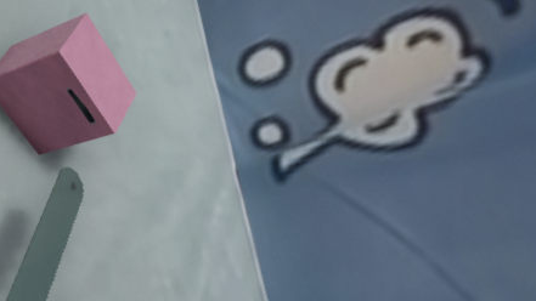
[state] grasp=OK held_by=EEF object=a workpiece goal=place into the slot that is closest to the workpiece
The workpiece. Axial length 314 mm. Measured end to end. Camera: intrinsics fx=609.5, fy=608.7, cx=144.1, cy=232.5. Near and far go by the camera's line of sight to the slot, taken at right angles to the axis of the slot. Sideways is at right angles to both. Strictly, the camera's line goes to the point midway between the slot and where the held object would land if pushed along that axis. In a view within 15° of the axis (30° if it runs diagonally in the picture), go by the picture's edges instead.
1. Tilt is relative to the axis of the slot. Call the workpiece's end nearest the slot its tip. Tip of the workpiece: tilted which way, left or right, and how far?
5° to the left
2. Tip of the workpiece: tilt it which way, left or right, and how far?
5° to the right
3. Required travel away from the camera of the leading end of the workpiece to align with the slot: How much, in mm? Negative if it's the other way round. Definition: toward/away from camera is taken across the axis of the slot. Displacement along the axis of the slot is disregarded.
-6
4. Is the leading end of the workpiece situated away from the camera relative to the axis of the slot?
Yes
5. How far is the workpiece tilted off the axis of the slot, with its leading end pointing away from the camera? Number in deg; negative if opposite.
7
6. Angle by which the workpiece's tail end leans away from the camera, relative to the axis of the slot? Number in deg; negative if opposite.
-7
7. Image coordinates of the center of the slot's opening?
[81, 106]
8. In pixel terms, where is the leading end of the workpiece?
[76, 173]
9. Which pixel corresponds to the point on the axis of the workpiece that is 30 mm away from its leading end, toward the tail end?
[49, 243]
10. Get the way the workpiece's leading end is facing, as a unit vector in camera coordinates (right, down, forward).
[0.17, -0.70, 0.69]
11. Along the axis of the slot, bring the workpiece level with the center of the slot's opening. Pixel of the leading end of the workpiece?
[99, 132]
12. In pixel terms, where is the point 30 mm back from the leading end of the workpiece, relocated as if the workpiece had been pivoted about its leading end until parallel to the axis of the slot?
[36, 245]
